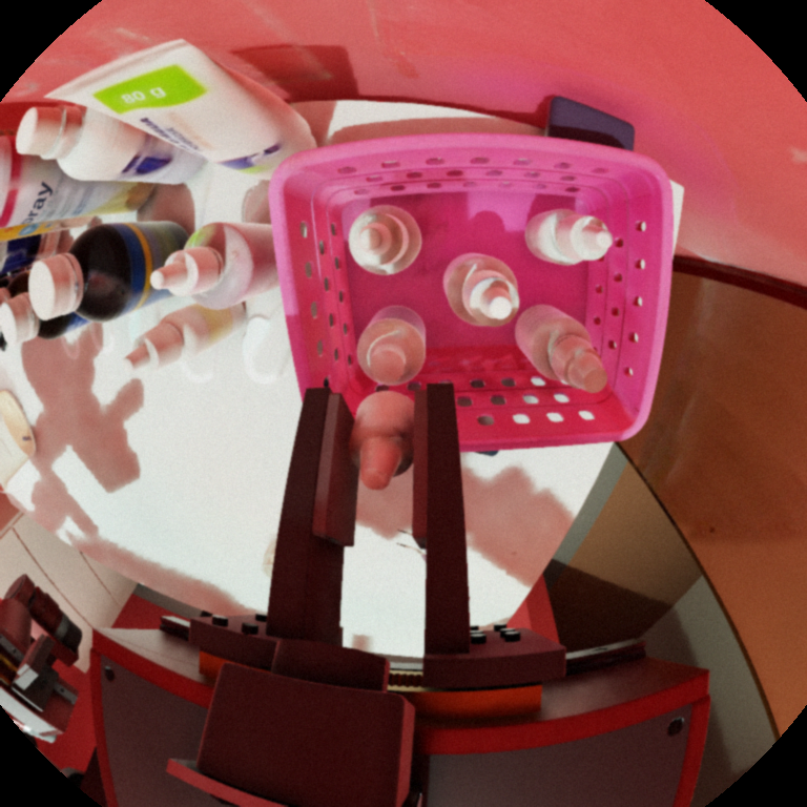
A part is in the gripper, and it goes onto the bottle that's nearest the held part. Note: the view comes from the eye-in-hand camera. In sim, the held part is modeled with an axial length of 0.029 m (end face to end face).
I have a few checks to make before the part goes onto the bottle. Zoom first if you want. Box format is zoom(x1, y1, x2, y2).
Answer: zoom(300, 320, 530, 550)
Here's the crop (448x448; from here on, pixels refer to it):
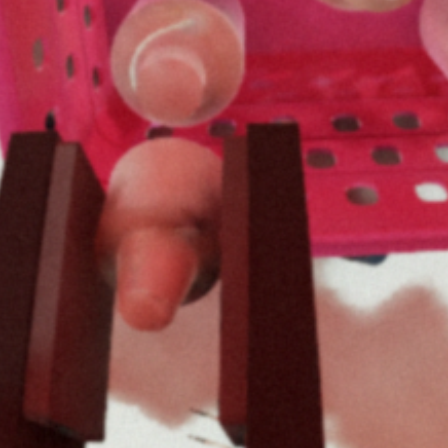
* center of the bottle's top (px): (168, 90)
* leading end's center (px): (172, 193)
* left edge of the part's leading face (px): (110, 177)
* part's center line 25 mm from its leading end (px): (150, 293)
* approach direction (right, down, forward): [0.06, -0.45, 0.89]
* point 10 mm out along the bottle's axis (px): (163, 109)
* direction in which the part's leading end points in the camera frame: [0.08, -0.46, 0.88]
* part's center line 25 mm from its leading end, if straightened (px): (152, 290)
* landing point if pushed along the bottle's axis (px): (189, 111)
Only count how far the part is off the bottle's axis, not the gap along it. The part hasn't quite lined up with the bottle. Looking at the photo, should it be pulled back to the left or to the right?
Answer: It should be pulled back to the left.
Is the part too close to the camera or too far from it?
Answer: Too far
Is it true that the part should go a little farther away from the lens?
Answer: No
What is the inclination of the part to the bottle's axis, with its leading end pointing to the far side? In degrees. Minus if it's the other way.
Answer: -1
